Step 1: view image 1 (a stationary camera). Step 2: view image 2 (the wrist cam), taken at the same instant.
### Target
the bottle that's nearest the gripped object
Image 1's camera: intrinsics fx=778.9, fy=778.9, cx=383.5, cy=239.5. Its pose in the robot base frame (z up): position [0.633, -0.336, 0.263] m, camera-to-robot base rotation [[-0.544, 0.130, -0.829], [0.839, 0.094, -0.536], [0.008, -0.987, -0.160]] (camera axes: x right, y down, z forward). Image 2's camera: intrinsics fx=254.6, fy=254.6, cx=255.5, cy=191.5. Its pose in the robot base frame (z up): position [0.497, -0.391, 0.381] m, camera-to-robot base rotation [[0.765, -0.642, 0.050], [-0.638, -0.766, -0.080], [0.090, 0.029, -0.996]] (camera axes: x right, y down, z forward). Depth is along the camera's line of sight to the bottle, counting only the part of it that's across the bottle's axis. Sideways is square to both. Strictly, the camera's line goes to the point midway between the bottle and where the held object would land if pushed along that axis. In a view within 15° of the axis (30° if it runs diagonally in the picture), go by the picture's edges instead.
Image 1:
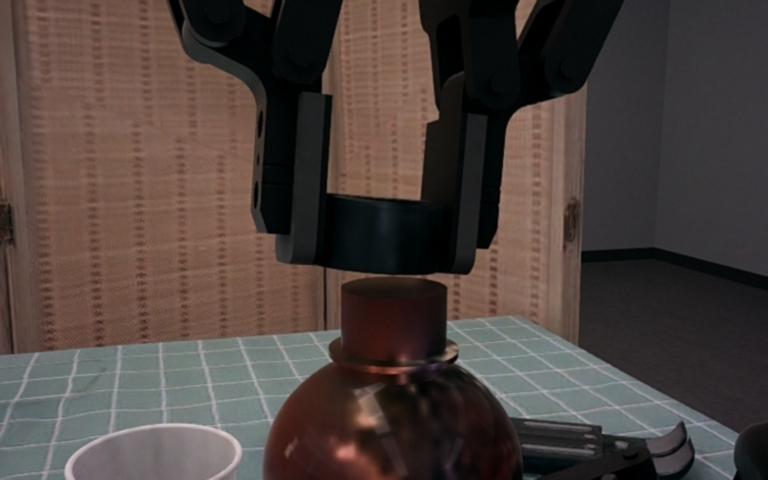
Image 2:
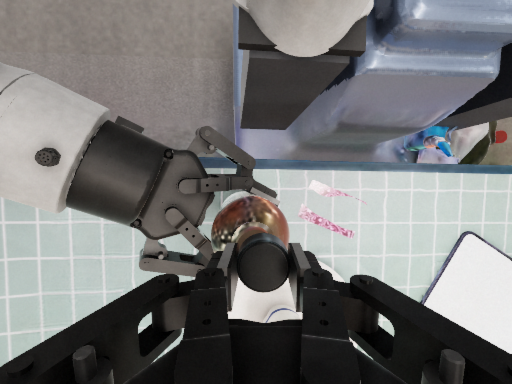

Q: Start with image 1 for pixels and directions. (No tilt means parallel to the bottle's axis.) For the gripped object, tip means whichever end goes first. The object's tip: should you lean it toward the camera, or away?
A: away
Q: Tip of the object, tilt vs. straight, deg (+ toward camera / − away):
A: 5°
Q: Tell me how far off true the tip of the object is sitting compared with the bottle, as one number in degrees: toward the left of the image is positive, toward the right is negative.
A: 4°
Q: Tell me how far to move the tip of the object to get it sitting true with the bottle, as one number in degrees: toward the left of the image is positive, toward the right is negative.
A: -4°
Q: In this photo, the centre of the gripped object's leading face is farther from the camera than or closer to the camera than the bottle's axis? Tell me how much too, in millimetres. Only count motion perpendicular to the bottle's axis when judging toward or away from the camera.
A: Farther, 2.0 mm
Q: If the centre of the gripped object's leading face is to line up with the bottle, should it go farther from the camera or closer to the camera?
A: Closer
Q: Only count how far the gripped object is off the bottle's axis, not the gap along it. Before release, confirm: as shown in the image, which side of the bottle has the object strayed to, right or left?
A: Left
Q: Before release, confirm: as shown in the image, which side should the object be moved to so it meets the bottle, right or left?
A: Right
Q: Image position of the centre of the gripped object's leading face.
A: (372, 266)
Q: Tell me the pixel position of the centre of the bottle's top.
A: (394, 287)
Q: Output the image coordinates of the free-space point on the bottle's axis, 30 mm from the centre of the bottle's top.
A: (395, 159)
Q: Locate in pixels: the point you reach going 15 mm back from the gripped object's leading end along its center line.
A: (378, 203)
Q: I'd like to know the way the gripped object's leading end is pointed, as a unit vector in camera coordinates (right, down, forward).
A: [-0.08, 0.99, 0.07]
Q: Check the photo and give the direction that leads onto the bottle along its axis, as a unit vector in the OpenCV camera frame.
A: [-0.01, 0.99, 0.16]
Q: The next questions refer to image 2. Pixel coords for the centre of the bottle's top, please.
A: (255, 249)
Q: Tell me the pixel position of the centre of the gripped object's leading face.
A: (263, 257)
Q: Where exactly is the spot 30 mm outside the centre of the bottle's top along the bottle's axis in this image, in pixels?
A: (260, 264)
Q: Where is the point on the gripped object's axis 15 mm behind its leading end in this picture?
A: (263, 266)
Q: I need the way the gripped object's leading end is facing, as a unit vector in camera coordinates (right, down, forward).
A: [0.01, -0.10, 1.00]
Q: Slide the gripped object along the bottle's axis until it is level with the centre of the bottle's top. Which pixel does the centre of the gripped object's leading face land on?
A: (262, 255)
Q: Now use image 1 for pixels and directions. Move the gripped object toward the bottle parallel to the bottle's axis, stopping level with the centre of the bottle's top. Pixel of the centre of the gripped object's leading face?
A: (372, 284)
